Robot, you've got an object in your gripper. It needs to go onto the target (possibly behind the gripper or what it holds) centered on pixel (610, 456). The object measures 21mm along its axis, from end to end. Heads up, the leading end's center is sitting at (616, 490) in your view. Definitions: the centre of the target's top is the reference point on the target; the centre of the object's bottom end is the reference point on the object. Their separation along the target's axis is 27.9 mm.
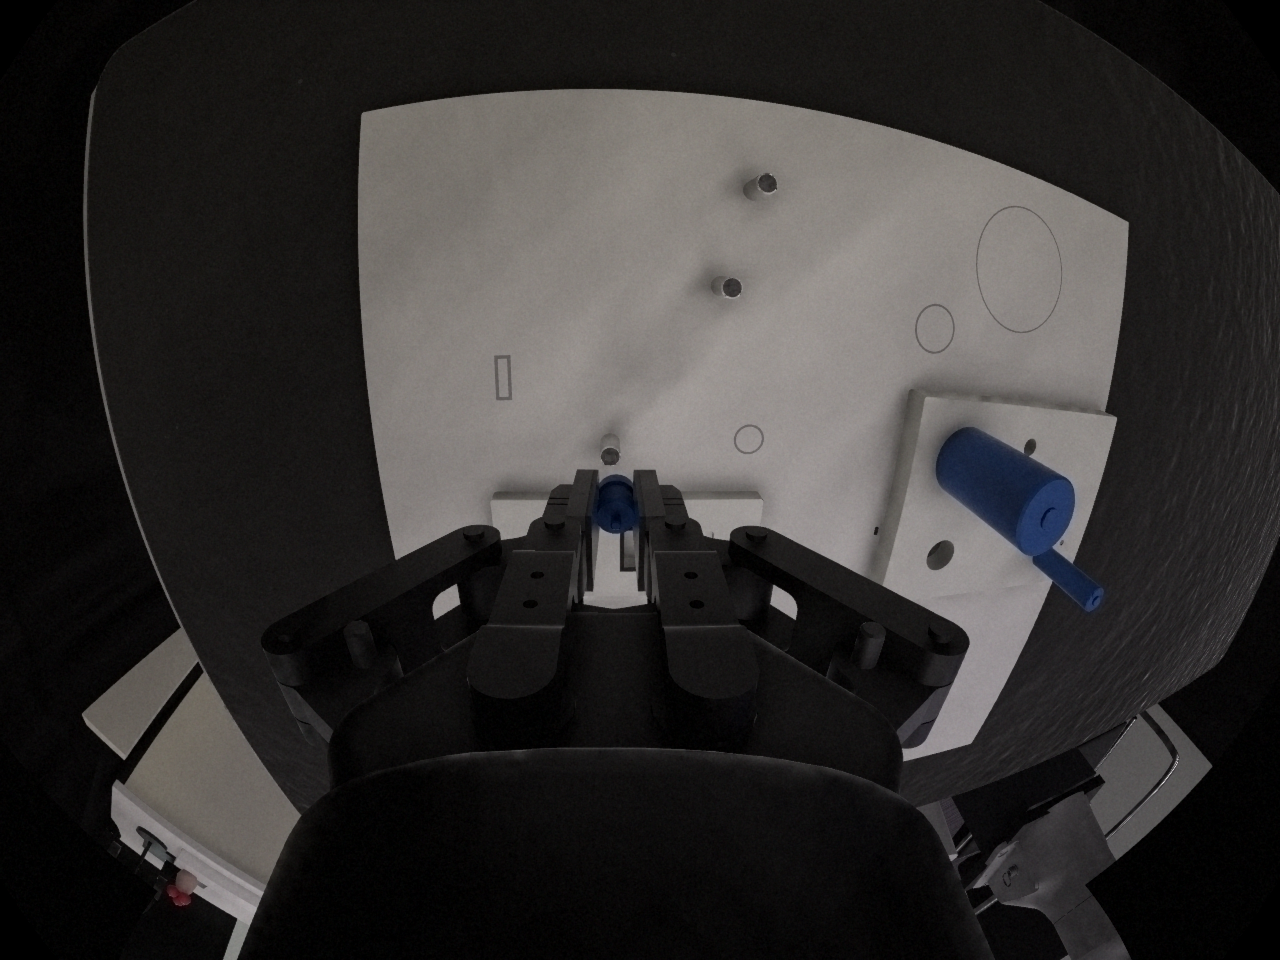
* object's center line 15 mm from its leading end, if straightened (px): (617, 511)
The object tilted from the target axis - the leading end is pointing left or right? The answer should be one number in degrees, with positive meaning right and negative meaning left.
2
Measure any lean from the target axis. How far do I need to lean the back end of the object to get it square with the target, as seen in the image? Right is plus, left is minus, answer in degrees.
2°
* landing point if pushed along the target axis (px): (614, 460)
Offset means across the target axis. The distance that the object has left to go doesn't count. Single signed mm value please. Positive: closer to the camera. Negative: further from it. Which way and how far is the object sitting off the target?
-1.6
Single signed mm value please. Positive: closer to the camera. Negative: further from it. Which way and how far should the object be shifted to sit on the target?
1.6
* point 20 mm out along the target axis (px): (610, 477)
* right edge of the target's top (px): (621, 456)
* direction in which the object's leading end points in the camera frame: [-0.03, -0.48, 0.88]
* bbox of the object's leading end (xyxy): [597, 473, 635, 507]
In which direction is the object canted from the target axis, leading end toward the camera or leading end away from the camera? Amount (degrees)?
6° toward
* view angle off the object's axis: 30°
